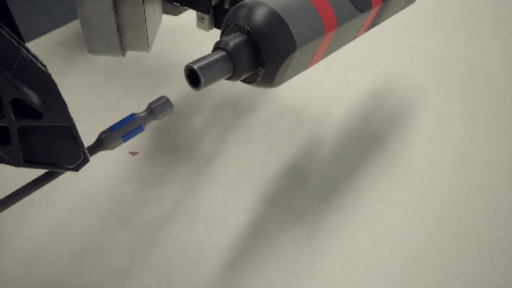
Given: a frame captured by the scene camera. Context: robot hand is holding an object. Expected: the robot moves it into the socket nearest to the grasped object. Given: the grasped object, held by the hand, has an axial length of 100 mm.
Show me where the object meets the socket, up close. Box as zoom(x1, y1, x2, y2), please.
zoom(100, 40, 220, 160)
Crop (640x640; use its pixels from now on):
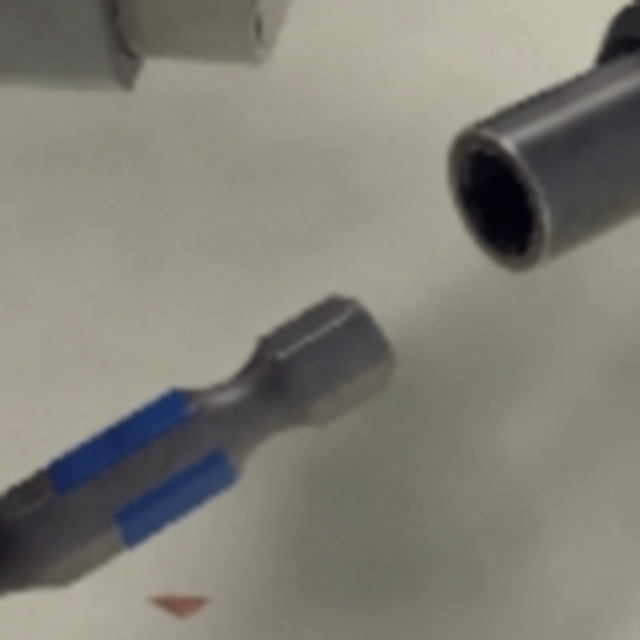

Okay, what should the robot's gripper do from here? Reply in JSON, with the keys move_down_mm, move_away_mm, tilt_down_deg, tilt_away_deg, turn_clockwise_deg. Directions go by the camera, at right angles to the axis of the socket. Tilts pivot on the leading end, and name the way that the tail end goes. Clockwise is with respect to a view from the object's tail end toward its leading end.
{"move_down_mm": -3.9, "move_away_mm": -8.7, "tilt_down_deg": -5, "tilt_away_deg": -18, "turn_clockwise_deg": 0}
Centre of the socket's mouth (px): (496, 203)
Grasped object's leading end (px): (375, 331)
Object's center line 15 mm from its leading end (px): (178, 452)
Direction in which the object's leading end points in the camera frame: [0.78, -0.55, 0.29]
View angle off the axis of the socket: 58°

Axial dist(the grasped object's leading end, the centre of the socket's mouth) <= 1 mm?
No
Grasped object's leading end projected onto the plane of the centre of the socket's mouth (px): (463, 286)
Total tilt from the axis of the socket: 19°
